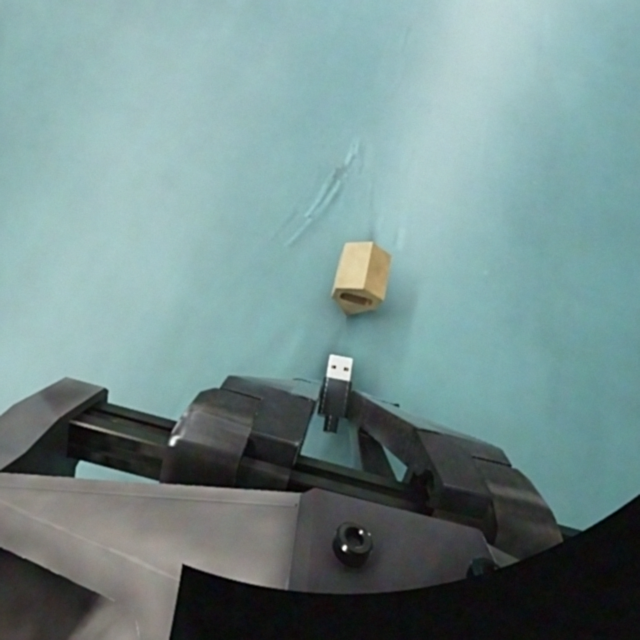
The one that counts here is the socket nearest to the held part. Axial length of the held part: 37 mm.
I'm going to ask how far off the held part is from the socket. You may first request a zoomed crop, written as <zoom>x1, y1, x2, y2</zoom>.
<zoom>230, 280, 480, 530</zoom>
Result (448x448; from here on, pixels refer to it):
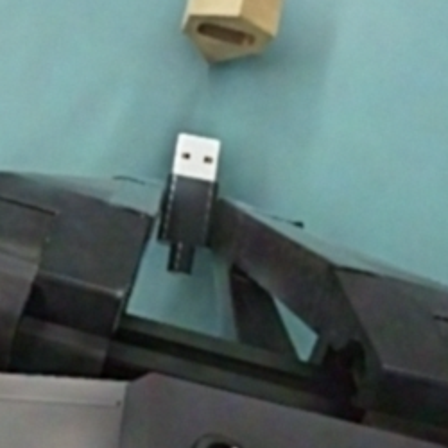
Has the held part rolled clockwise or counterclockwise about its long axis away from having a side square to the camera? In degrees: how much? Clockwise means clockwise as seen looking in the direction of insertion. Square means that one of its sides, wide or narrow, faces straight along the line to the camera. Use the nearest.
4° clockwise
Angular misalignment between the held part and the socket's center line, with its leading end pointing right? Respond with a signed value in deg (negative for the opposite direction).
-3
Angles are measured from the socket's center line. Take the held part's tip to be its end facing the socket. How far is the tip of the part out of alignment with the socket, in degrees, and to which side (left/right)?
3 degrees, left
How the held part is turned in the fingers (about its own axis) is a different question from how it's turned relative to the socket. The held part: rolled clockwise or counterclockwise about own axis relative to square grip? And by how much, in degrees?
4° counterclockwise
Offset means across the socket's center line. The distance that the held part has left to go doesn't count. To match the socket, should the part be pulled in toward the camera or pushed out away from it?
Pulled in
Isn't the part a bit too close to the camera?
No
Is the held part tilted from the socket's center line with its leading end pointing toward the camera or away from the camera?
away
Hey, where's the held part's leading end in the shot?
(199, 140)
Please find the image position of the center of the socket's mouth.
(226, 34)
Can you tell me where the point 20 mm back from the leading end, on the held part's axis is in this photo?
(188, 209)
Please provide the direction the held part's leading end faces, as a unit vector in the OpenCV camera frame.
[0.17, -0.86, 0.48]
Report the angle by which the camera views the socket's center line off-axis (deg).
66
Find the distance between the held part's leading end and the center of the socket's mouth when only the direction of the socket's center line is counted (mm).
31.2
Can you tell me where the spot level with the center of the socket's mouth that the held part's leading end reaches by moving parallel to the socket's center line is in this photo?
(220, 41)
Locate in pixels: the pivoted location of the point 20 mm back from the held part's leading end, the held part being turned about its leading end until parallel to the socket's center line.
(184, 211)
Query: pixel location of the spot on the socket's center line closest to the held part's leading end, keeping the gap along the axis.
(205, 137)
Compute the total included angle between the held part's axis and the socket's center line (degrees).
10
